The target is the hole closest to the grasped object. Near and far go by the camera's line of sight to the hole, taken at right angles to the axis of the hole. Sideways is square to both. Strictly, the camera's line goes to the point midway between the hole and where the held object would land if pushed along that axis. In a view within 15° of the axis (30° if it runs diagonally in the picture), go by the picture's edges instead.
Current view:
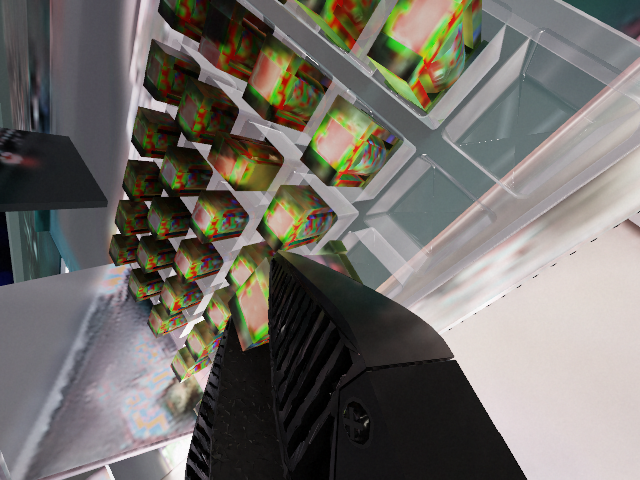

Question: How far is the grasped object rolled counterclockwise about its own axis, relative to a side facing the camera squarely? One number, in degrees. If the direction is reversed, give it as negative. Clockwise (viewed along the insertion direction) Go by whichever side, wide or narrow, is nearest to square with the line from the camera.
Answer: 21
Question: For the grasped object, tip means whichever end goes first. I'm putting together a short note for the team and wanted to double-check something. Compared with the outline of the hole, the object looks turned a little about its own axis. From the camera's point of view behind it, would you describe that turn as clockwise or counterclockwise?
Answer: Clockwise
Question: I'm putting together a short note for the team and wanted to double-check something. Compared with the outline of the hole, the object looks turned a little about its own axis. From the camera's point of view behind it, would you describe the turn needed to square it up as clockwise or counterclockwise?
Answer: Counterclockwise
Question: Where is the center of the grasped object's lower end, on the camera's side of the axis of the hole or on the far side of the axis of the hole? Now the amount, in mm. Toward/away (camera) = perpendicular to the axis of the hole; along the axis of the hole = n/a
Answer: Camera's side, 0.5 mm
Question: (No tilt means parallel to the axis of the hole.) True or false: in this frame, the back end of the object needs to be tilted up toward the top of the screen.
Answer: False
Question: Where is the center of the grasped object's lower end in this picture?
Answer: [343, 287]
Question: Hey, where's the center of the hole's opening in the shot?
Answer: [351, 281]
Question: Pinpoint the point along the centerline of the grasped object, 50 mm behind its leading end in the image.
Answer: [258, 305]
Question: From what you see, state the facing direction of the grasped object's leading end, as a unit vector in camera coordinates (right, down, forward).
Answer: [0.67, 0.02, 0.74]
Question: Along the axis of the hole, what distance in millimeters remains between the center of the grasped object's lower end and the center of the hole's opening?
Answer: 10.6 mm
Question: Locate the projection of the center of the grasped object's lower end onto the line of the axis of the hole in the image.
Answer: [342, 287]
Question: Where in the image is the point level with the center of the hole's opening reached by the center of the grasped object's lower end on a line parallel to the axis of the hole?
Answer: [352, 281]
